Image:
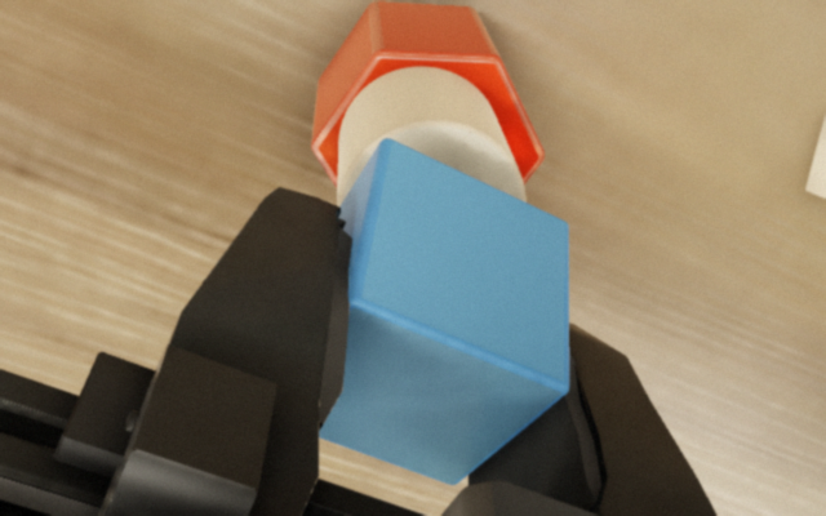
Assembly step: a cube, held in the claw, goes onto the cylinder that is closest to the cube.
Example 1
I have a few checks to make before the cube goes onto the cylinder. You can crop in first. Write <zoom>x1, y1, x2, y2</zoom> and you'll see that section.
<zoom>130, 10, 620, 500</zoom>
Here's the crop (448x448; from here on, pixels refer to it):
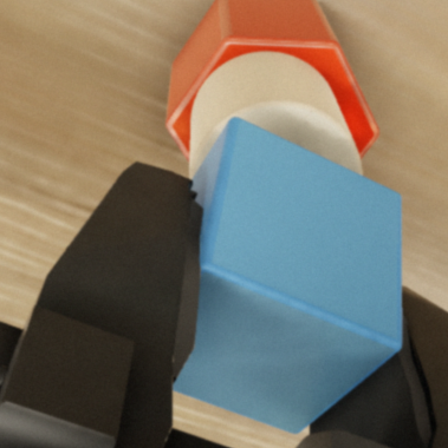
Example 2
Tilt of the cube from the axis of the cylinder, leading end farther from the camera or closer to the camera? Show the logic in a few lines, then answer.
Leading end at (276, 210)
20 mm back along its center line: (263, 311)
If it were straight, that would be at (289, 276)
The difference has a component of 34.0 px farther from the camera
At about 6.11 px/mm, that's 34.0 / 6.11 = 5.6 mm
Its back end leans asin(5.6 / 20) = 16° that way, so its leading end points closer to the camera
Answer: Closer
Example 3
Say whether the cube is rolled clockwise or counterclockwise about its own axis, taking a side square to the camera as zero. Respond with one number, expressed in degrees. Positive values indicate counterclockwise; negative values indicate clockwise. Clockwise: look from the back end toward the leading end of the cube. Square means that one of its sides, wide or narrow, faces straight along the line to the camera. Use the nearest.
-23
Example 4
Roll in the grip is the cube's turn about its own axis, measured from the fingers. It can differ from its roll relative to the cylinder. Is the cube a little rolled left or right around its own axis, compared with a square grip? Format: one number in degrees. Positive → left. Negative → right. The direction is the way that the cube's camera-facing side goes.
-1
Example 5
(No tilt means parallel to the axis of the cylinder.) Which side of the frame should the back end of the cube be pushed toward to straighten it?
Right
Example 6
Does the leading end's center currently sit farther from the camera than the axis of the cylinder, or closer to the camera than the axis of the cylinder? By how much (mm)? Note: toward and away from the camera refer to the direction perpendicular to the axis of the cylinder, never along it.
Closer, 0.2 mm
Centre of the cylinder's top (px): (276, 184)
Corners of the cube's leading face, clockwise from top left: (233, 112), (404, 193), (312, 290), (159, 226)
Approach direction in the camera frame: [-0.07, -0.47, 0.88]
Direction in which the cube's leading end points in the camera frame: [0.11, -0.72, 0.69]
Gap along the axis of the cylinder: 9.6 mm
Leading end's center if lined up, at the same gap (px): (282, 210)
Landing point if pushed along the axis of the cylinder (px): (271, 184)
